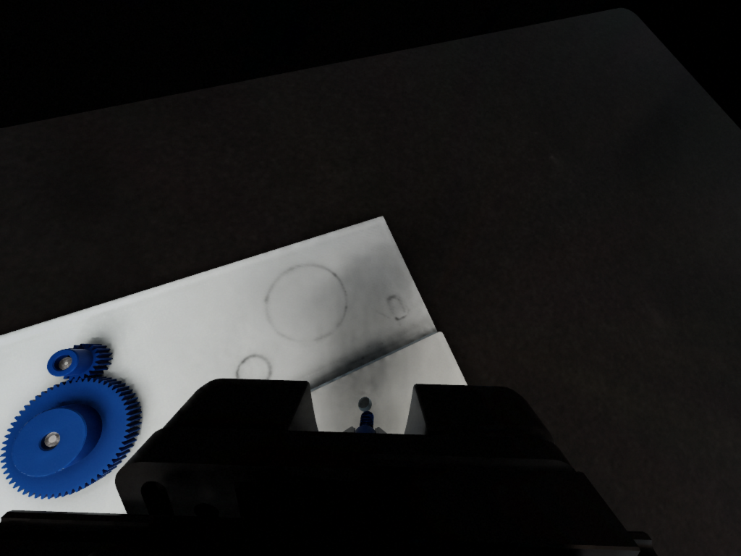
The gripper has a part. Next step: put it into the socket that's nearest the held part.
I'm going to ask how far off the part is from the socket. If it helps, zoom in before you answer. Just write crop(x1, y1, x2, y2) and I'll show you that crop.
crop(320, 350, 420, 450)
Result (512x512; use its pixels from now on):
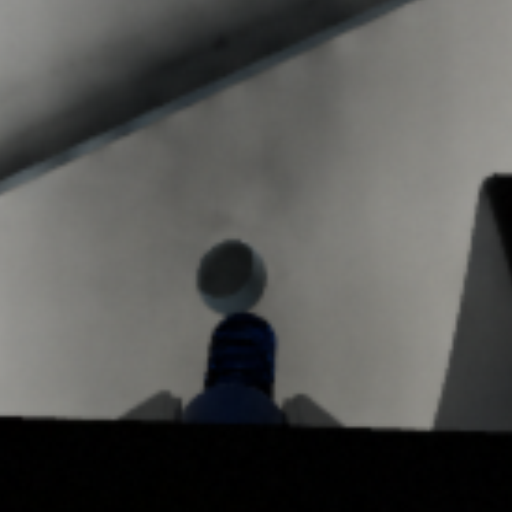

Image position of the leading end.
[243, 341]

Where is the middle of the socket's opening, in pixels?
[232, 277]

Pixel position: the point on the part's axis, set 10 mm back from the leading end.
[238, 394]

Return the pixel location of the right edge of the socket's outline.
[266, 276]

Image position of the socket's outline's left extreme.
[197, 278]

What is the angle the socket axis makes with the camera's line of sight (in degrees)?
13

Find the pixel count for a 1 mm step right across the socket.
7.4

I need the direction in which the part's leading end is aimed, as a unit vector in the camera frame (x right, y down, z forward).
[0.05, -0.07, 1.00]

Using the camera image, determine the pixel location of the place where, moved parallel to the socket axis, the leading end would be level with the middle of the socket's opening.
[226, 313]

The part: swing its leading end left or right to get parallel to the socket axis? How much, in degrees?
12° left

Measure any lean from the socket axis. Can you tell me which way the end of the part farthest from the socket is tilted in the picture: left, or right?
Left

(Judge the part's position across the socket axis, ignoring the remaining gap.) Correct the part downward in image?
No

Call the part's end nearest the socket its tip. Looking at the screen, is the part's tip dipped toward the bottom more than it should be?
No

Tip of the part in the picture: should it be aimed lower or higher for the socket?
lower

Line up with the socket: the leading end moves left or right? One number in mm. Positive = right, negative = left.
1

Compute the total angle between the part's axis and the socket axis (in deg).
23
